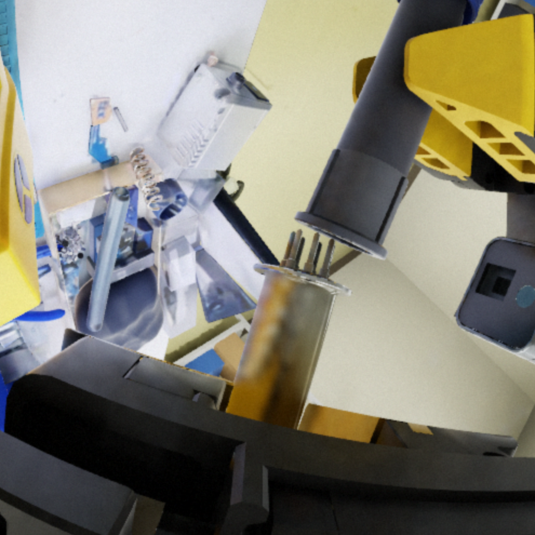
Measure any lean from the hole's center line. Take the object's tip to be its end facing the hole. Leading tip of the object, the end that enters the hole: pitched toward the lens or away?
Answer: Away

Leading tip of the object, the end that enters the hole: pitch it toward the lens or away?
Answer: Toward the lens

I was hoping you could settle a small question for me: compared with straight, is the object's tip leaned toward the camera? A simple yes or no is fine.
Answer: No

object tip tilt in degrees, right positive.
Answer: -10

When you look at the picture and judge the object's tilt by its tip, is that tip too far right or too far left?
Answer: The tip is too far left.

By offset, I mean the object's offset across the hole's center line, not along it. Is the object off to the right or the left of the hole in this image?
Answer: The left

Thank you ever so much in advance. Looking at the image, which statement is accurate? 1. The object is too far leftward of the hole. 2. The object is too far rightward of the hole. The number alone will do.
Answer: 1
